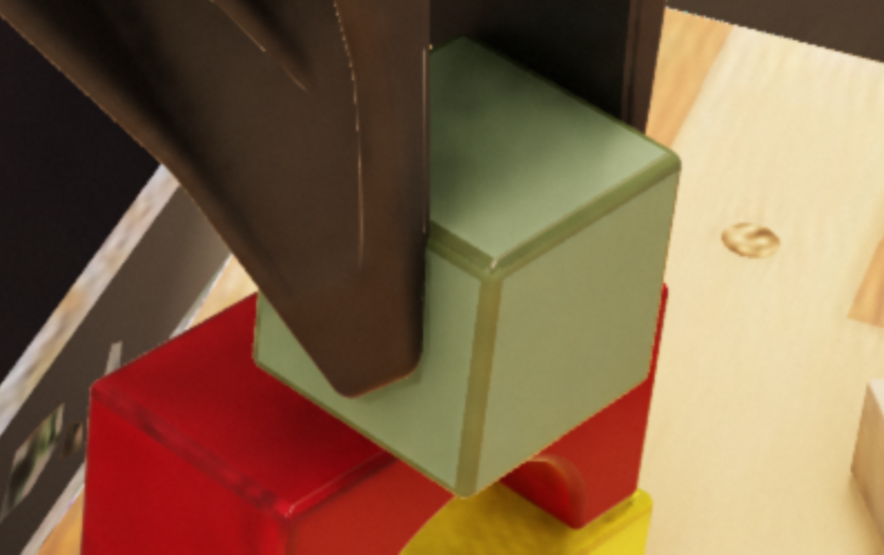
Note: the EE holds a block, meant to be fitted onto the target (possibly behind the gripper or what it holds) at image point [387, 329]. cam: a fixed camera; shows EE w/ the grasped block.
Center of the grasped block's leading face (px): (450, 374)
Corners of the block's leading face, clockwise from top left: (245, 366), (436, 250), (653, 383), (464, 509)
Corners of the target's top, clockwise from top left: (83, 380), (472, 163), (676, 281), (291, 519)
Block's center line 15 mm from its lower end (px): (464, 256)
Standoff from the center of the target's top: 7.6 mm
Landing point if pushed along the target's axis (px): (442, 433)
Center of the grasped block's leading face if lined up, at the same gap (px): (394, 271)
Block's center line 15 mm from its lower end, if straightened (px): (465, 254)
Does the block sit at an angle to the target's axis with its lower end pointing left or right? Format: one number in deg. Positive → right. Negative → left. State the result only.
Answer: 0
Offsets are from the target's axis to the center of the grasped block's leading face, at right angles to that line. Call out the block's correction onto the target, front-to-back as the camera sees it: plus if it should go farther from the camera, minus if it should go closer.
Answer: +16.6 mm
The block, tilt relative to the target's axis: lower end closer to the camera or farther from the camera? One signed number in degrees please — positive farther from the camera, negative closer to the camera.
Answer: +1
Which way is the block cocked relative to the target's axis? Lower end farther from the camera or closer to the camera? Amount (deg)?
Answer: 1° farther
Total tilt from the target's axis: 1°
